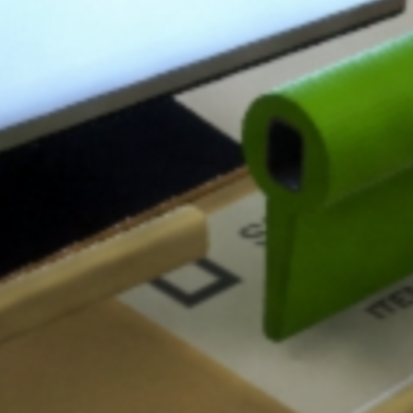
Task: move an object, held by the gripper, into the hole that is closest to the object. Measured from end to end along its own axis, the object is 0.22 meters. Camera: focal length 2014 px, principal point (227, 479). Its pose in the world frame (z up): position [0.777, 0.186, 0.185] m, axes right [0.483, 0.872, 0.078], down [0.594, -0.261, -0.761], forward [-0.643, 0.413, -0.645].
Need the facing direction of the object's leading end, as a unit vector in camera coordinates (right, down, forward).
[0.82, -0.40, 0.41]

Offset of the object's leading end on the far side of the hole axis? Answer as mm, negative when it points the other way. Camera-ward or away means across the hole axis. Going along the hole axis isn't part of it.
-3.2

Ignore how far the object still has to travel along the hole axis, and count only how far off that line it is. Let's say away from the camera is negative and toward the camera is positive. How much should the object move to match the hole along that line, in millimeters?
-3.2 mm

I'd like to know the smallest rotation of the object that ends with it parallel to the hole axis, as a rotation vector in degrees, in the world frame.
[-6, -1, 8]

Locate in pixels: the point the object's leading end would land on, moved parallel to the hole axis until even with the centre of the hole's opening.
(315, 176)

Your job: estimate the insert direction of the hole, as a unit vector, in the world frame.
[-0.25, 0.97, 0.00]

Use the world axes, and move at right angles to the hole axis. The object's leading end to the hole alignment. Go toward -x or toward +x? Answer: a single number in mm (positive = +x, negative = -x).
-4.6

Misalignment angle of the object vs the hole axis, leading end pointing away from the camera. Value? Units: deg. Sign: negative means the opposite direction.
-10

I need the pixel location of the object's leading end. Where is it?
(200, 229)

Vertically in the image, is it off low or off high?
Low

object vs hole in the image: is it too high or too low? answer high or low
low

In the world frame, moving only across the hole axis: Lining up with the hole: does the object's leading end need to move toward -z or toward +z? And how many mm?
+z, 0.4 mm

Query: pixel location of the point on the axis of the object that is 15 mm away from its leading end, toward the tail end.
(75, 282)

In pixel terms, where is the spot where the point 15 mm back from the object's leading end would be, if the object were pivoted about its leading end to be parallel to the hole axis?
(88, 280)

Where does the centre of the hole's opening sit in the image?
(284, 154)
